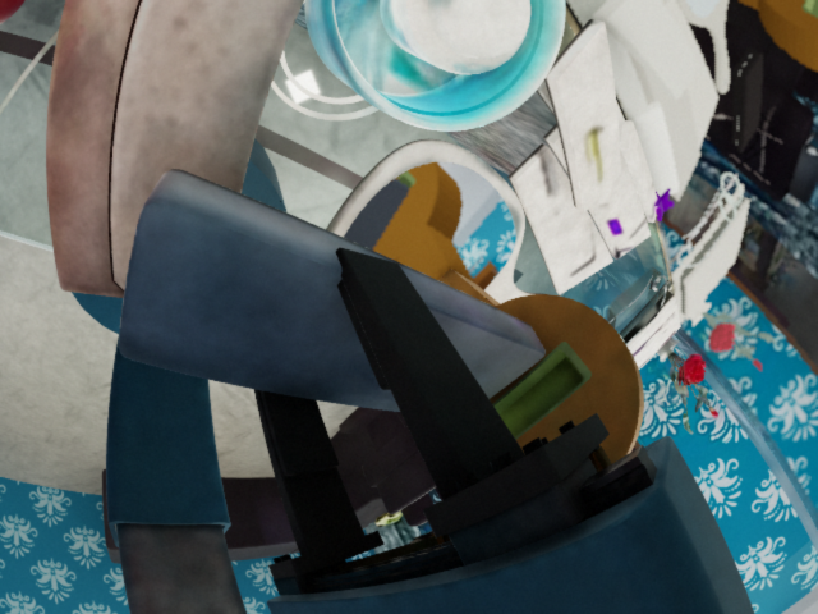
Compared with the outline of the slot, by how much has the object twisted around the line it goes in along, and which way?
Clockwise, 6°.
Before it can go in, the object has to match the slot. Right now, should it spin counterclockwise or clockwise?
counterclockwise
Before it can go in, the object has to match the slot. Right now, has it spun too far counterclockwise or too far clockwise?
clockwise
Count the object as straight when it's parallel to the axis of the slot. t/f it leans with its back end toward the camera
false
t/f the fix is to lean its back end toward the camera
true
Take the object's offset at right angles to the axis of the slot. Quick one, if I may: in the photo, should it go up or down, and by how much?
Down, 13.1 mm
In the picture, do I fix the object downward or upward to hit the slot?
Fix it downward in the picture.
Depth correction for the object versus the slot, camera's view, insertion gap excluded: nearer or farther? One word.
nearer
